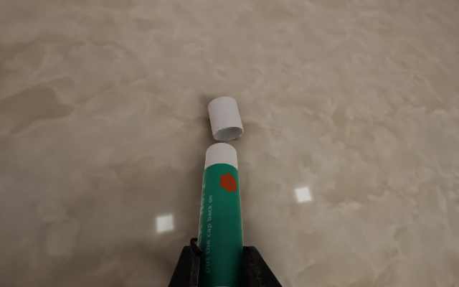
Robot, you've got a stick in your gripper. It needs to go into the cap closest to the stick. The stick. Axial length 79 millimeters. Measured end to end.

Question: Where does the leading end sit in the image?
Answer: [221, 153]

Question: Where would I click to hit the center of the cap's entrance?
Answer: [228, 133]

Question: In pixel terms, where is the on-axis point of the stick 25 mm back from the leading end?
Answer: [221, 189]

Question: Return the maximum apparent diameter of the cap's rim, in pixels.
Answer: 29

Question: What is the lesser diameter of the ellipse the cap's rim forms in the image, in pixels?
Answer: 12

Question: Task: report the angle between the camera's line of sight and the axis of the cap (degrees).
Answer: 66

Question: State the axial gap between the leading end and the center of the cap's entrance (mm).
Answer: 13

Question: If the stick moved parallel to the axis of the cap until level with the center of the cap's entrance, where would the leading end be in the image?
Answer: [217, 134]

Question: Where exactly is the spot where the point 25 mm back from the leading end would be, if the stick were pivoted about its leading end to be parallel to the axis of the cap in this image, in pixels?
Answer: [229, 195]

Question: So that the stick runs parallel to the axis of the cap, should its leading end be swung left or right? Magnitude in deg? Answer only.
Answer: 8° left

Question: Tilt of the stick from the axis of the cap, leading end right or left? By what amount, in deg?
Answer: 8° right

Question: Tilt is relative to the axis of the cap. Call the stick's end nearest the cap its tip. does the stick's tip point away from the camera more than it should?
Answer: yes

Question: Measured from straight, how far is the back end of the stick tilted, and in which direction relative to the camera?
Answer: 25°, toward the camera

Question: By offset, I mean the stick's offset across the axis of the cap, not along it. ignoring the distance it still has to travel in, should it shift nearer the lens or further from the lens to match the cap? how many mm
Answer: further from the lens, 3 mm

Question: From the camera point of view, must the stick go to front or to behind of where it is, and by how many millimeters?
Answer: To behind, 3 mm

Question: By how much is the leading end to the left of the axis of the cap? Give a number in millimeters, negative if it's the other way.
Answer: 7

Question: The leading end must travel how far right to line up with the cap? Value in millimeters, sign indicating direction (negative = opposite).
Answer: 7
